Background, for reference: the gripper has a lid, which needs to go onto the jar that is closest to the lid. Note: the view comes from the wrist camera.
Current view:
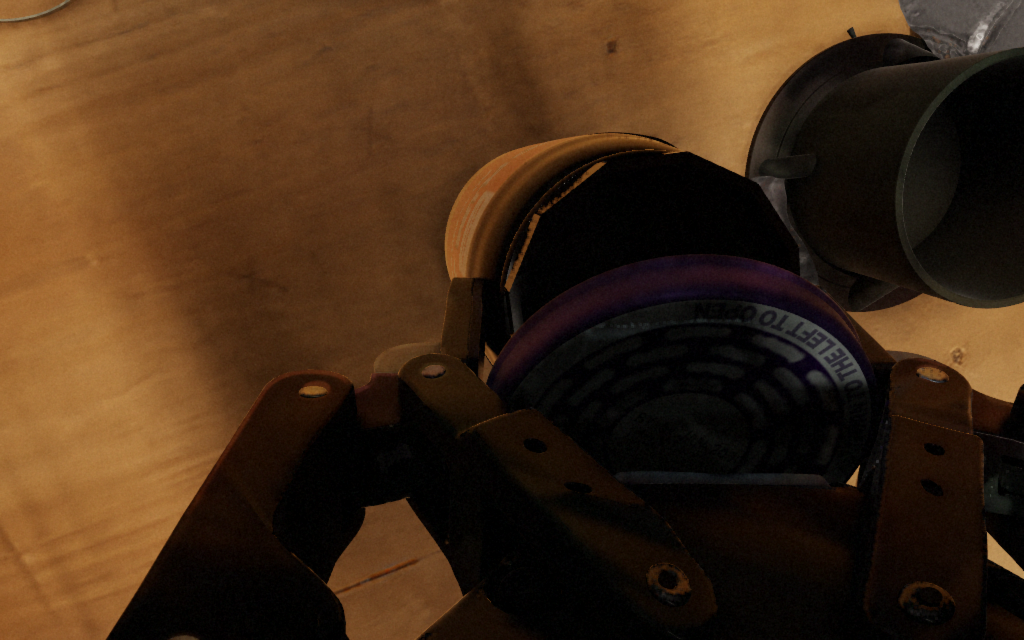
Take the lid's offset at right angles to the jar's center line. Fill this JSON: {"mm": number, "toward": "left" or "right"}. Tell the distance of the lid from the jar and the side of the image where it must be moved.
{"mm": 3.8, "toward": "right"}
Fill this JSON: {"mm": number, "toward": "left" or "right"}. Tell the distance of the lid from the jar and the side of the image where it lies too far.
{"mm": 3.8, "toward": "left"}
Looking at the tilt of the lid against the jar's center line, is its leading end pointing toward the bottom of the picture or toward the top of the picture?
Up
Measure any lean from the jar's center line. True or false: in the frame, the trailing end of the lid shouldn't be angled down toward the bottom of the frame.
True
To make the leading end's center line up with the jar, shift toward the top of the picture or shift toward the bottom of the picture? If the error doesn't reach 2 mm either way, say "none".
Up
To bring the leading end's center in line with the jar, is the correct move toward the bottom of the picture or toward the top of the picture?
Up
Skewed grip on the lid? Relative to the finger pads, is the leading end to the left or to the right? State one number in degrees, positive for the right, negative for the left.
0
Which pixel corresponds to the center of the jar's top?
(661, 307)
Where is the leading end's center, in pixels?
(669, 413)
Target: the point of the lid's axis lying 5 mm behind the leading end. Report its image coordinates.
(674, 434)
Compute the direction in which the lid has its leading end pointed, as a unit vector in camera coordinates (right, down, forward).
[-0.01, -0.59, 0.81]
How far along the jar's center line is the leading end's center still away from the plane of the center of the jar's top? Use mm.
16.2 mm
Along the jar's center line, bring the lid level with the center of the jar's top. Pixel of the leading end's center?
(640, 386)
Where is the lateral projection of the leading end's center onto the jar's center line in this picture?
(694, 325)
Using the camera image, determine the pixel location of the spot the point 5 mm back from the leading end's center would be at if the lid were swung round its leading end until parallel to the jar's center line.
(679, 423)
